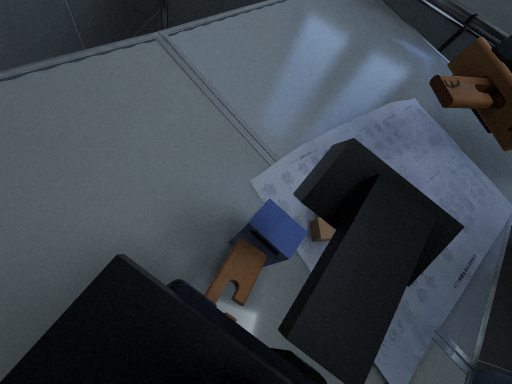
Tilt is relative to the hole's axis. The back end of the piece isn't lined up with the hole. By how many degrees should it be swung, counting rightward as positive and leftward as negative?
-9°
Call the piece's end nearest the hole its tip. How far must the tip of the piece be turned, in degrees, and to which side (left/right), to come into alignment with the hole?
9 degrees, right
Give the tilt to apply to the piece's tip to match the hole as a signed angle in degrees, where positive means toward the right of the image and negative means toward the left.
+9°
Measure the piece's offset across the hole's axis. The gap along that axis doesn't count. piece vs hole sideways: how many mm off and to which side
5 mm, left
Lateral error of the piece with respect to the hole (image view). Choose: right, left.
Left
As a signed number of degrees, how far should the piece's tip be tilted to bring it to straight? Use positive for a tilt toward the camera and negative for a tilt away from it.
+9°
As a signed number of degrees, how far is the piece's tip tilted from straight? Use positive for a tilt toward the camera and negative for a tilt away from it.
-9°
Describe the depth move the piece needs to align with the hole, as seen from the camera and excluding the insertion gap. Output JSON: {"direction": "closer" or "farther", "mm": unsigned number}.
{"direction": "closer", "mm": 7}
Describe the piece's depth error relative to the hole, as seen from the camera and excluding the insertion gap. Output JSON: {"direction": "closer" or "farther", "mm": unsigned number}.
{"direction": "farther", "mm": 7}
